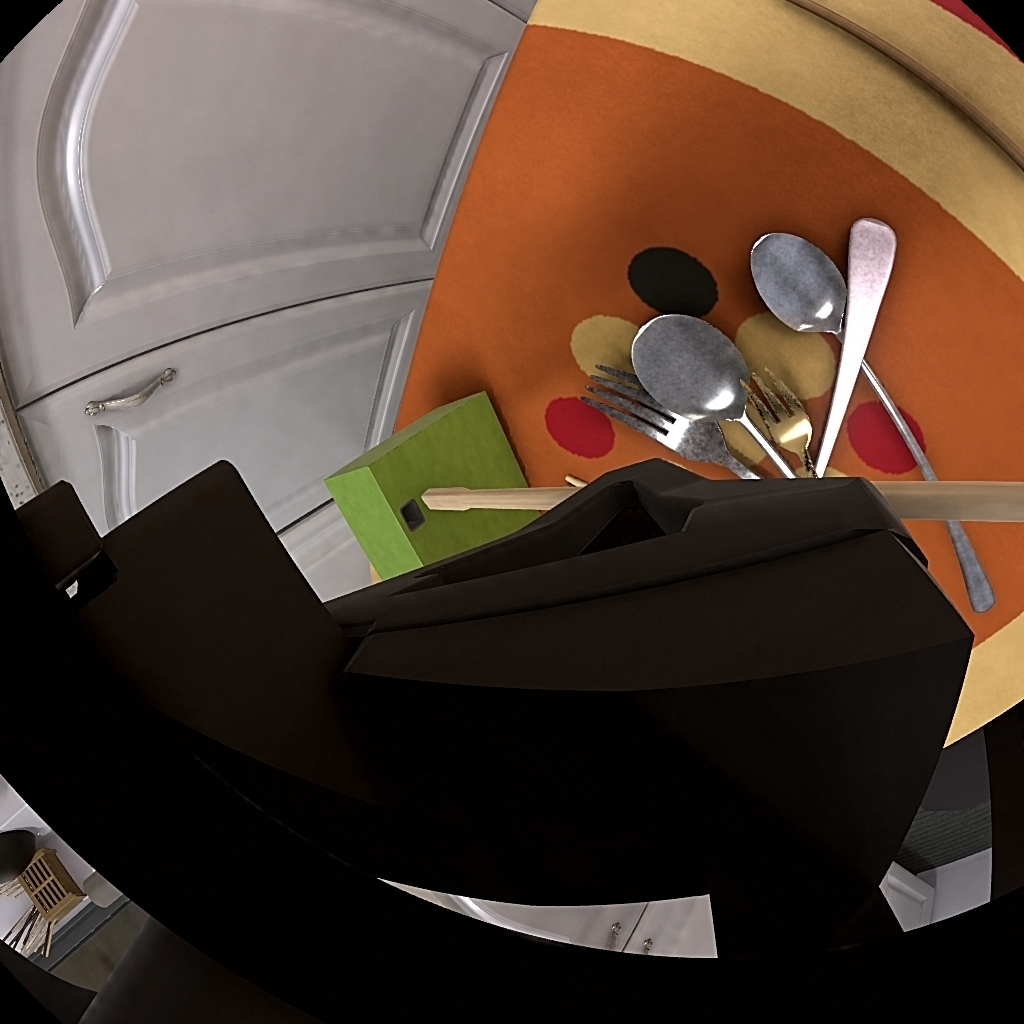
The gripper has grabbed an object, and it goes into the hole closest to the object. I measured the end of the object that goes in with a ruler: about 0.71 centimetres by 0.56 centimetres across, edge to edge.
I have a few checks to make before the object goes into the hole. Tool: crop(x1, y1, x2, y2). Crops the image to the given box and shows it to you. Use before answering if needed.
crop(340, 450, 470, 580)
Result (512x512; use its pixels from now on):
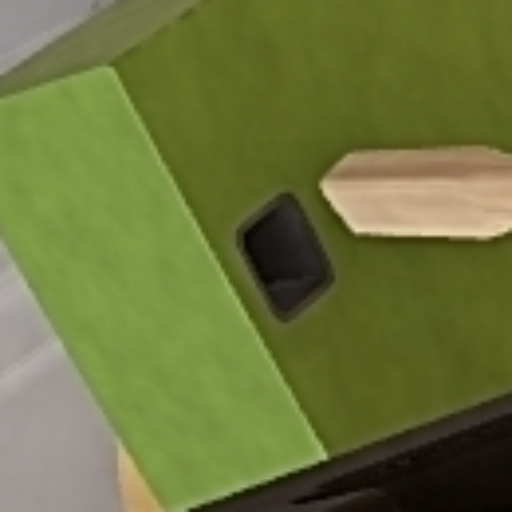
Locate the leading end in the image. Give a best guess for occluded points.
[351, 192]
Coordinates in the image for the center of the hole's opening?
[285, 257]
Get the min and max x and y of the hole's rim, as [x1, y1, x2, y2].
[237, 195, 332, 319]
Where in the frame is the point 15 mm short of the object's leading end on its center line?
[422, 192]
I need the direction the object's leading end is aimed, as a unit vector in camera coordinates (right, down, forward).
[-0.59, -0.02, 0.81]
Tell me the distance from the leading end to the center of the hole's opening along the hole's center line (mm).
14
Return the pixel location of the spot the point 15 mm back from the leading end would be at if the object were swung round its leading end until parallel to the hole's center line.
[454, 174]
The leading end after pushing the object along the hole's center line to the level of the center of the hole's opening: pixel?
[267, 207]
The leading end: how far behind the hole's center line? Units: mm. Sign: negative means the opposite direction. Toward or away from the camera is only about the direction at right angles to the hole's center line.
-1
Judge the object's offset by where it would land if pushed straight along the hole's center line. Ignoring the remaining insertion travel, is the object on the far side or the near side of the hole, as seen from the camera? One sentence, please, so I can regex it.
It is on the near side.
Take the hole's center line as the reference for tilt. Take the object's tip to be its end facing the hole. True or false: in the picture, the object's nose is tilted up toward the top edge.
True
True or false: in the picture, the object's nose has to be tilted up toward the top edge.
False
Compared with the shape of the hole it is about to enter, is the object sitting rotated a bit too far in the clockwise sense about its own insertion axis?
No
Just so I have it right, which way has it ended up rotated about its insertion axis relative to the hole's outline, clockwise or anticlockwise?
Anticlockwise
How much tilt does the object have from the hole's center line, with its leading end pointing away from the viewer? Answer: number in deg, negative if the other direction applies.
15
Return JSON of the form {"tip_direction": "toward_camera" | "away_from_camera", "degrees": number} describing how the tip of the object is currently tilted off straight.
{"tip_direction": "away_from_camera", "degrees": 15}
